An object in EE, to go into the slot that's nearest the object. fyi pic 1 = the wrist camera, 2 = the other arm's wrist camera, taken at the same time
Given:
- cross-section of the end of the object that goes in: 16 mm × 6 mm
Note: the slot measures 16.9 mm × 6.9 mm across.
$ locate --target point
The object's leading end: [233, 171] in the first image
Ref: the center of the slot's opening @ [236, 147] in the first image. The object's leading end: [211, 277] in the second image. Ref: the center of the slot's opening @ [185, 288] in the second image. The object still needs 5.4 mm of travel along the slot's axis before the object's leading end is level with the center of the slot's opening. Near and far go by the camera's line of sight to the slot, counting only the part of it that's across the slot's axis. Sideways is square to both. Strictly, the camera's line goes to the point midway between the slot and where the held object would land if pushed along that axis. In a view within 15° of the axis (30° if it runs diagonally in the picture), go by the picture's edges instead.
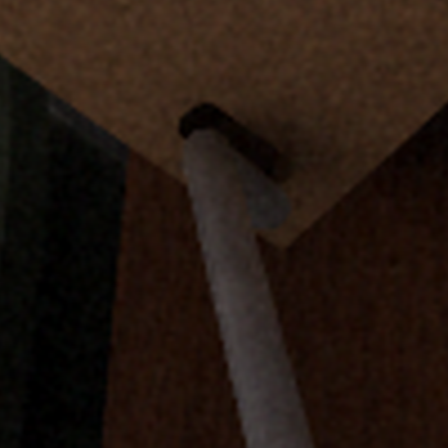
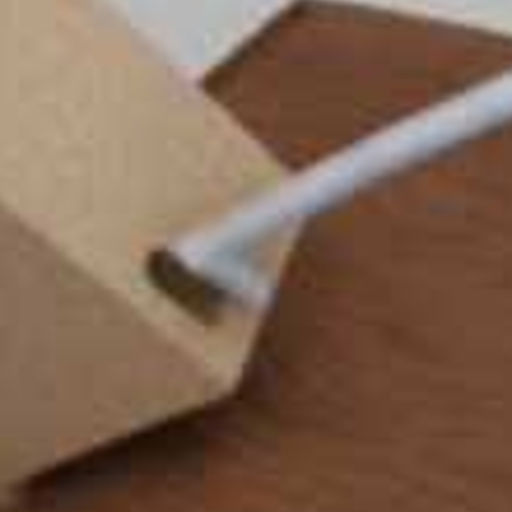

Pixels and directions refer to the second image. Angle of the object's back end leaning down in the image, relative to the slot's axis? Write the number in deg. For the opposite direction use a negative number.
-6
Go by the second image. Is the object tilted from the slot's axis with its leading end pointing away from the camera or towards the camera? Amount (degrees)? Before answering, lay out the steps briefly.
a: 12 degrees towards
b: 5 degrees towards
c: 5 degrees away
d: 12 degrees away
If it were straight, the object would be seen about 51° from end-on
It's seen about 63° from end-on
Its back end leans 63 - 51 = 12° away from the camera, so its leading end points towards the camera
Answer: a
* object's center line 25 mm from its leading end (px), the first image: [258, 267]
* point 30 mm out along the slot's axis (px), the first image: [223, 293]
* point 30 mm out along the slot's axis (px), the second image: [344, 225]
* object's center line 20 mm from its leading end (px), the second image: [326, 215]
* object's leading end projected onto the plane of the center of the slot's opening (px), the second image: [185, 288]
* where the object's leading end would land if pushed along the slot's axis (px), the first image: [235, 147]
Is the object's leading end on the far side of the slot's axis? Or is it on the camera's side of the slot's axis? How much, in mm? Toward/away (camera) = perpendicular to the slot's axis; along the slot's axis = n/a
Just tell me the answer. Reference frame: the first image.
0.0 mm
